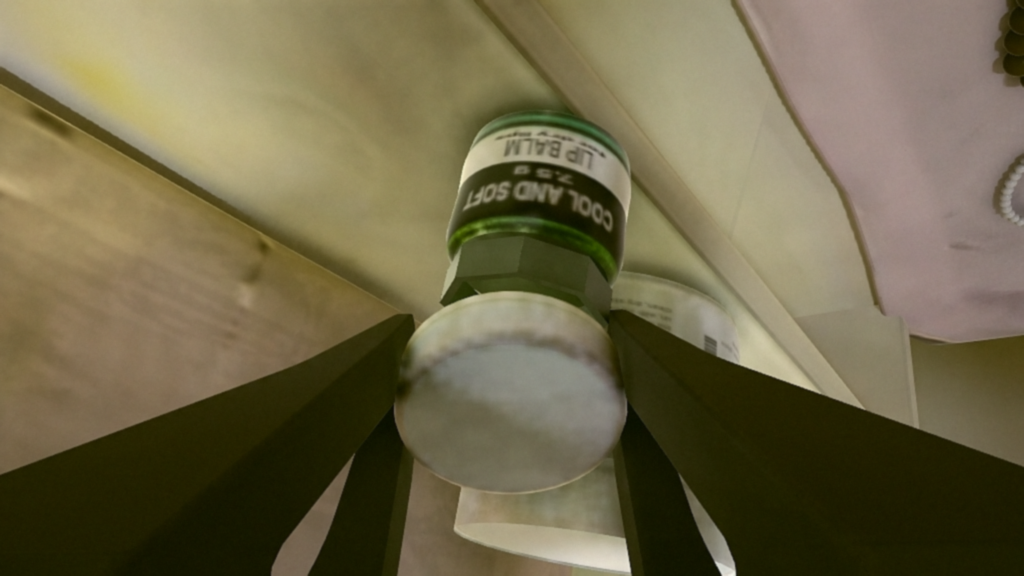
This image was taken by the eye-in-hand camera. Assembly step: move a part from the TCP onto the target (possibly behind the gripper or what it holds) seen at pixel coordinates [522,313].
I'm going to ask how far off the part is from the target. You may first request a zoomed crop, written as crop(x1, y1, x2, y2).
crop(360, 150, 710, 500)
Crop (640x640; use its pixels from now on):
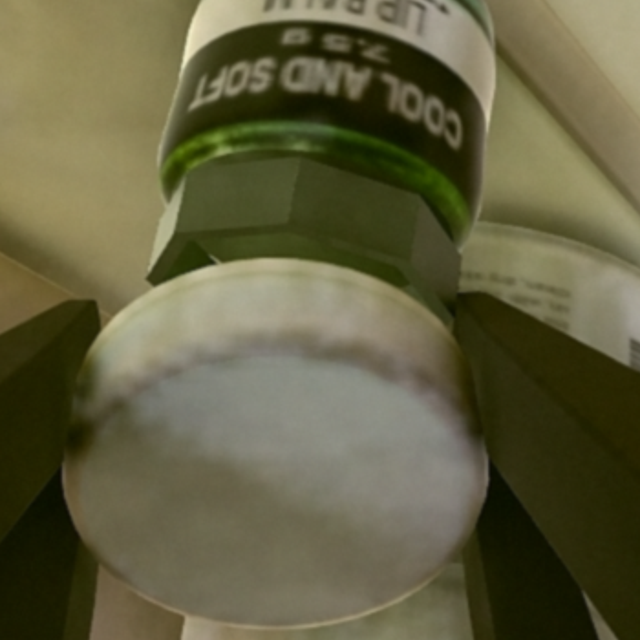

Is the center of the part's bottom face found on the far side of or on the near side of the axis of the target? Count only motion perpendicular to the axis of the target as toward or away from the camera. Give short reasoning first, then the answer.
Leading end at (275, 417), target at (297, 298)
Gap along the axis ≈ 12.4 mm
Pushed straight on, it lands at (300, 280)
Its miss has a component of 18.1 px to the near side
Scale that way ≈ 4.86 px/mm
Offset = 18.1 / 4.86 = 3.7 mm
Final answer: Near side

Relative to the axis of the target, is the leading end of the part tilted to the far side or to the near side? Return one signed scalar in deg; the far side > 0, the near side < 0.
27

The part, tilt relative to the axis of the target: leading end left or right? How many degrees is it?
Left, 7°
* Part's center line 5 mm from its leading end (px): (275, 462)
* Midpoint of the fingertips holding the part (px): (277, 360)
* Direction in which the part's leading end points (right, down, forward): [0.00, -0.60, 0.80]
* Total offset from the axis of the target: 3.7 mm
